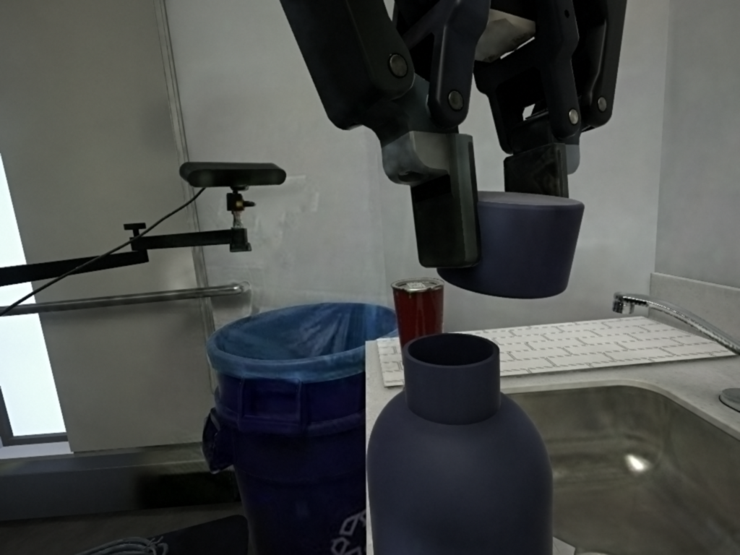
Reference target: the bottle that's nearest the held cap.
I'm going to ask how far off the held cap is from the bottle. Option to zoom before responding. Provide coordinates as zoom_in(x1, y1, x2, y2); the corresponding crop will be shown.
zoom_in(300, 70, 730, 500)
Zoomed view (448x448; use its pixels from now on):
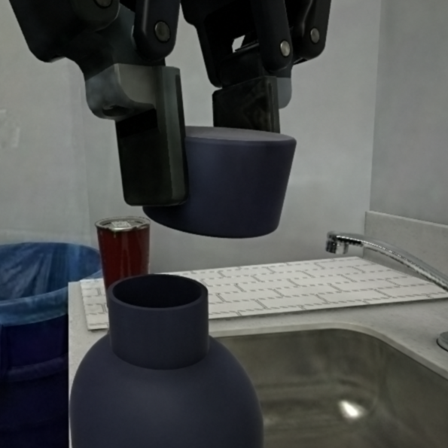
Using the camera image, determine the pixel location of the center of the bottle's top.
(156, 289)
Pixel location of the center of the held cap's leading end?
(206, 215)
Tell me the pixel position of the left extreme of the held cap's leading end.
(142, 209)
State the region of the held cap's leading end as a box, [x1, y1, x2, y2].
[142, 198, 277, 239]
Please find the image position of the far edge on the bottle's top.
(158, 273)
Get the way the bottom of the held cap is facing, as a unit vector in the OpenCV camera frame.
[-0.03, 0.95, 0.32]
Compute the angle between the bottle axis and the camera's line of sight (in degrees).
69°
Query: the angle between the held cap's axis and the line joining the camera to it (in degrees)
73°
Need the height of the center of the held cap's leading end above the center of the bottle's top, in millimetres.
28.5 mm
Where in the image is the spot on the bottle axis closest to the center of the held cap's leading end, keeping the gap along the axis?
(152, 214)
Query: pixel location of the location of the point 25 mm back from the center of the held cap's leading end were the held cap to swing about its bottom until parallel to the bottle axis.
(205, 139)
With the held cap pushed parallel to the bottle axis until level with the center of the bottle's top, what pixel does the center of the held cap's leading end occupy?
(207, 296)
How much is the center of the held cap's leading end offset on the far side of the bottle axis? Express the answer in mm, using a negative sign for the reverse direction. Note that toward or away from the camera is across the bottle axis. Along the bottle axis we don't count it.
-5.3
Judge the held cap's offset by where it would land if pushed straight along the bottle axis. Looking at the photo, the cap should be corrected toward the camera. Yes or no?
No
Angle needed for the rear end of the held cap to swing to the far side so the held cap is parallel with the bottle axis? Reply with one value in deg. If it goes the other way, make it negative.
7
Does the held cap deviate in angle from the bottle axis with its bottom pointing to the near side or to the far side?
far side
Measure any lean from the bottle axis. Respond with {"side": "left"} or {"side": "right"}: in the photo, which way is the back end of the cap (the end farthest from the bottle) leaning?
{"side": "right"}
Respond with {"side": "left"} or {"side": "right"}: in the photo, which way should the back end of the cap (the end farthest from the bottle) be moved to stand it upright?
{"side": "left"}
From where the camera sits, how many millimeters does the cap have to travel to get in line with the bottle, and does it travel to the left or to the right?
17.8 mm, to the left
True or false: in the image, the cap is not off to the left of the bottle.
True
